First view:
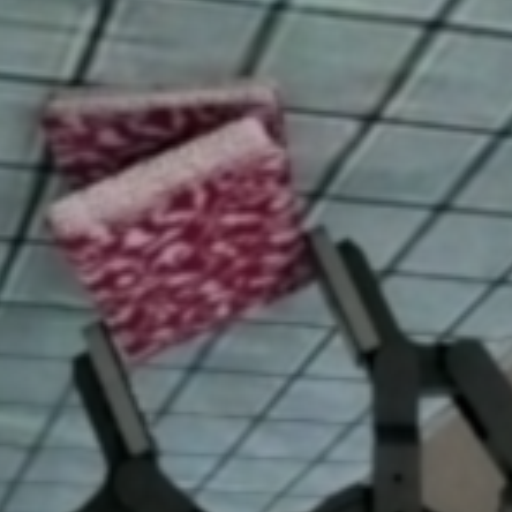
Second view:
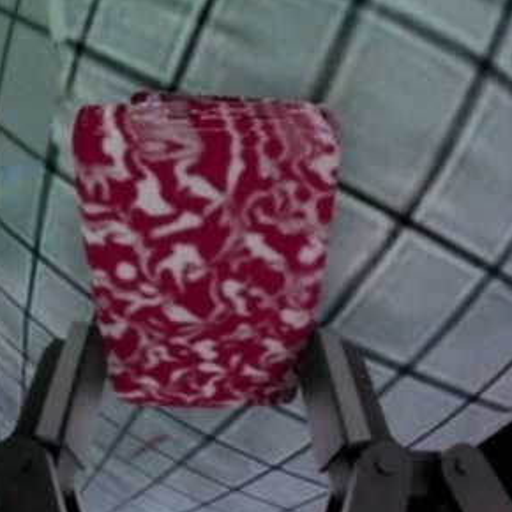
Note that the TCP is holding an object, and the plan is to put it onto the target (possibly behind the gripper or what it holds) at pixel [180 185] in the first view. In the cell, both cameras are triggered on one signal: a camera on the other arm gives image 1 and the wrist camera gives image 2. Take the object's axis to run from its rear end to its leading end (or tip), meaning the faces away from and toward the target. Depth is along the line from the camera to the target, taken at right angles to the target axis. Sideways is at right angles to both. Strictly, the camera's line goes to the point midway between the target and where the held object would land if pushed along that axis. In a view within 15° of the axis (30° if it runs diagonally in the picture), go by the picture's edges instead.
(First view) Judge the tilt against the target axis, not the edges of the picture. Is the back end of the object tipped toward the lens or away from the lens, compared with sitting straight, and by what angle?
Toward the lens, 3.7°
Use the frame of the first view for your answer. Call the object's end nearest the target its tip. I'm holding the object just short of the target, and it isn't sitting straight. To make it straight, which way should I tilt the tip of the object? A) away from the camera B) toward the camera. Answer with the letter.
B
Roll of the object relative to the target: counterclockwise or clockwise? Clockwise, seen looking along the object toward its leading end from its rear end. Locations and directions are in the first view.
counterclockwise
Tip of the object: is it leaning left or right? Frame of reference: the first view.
Left.
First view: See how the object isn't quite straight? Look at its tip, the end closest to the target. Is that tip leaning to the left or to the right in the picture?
Left
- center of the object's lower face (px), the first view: (181, 234)
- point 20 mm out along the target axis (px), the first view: (180, 254)
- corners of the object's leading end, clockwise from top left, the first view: (37, 210), (258, 112), (302, 253), (116, 338)
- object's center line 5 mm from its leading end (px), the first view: (188, 249)
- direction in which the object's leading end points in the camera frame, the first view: [-0.41, -0.79, 0.45]
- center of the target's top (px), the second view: (217, 247)
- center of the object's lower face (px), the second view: (200, 272)
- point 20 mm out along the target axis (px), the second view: (190, 282)
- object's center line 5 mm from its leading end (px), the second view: (200, 282)
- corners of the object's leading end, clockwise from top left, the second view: (75, 104), (322, 103), (291, 375), (116, 377)
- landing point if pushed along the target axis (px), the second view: (218, 248)
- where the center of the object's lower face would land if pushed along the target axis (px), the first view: (181, 186)
